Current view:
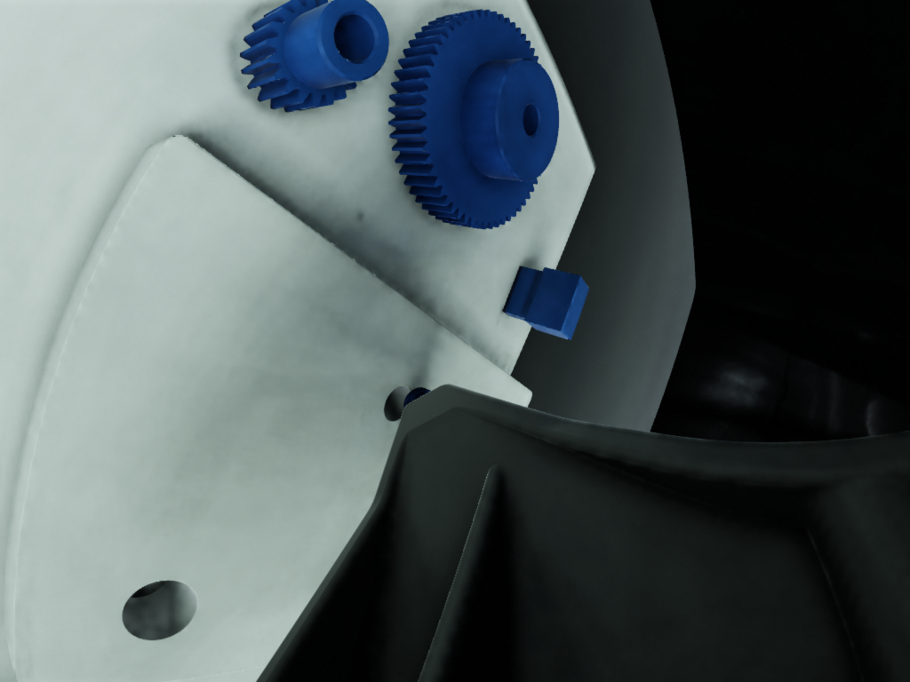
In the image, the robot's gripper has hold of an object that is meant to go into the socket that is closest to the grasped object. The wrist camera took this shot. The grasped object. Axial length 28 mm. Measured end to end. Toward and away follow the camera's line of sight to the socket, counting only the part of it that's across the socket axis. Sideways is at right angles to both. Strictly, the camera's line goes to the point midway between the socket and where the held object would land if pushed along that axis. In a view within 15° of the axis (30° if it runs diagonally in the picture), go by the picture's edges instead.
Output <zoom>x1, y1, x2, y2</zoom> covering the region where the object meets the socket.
<zoom>350, 340, 450, 440</zoom>
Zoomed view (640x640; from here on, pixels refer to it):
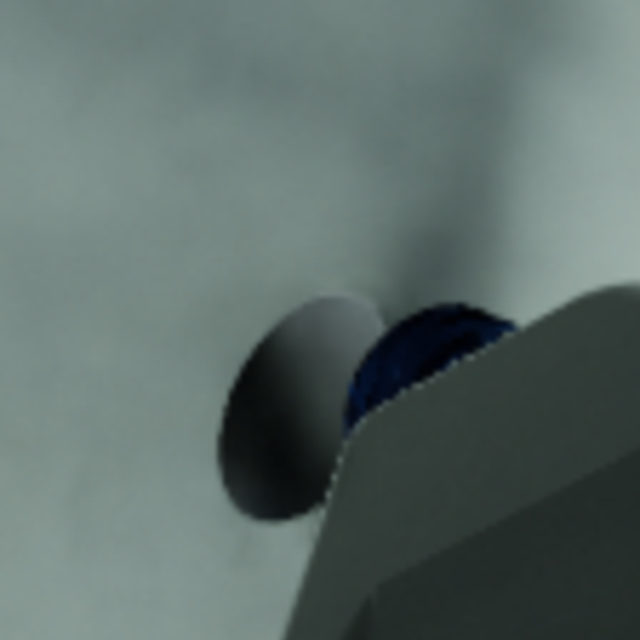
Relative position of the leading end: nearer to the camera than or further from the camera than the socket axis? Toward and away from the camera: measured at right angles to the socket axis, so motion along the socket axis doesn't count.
Further
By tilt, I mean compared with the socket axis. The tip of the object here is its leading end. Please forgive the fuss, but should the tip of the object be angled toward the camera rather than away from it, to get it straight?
Yes
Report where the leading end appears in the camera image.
[434, 403]
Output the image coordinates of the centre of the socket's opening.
[309, 410]
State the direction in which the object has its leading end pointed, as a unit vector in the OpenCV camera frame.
[-0.52, -0.11, 0.85]
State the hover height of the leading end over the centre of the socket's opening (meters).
0.002
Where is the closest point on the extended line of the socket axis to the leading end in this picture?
[352, 432]
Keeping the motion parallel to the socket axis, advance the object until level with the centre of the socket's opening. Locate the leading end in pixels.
[391, 382]
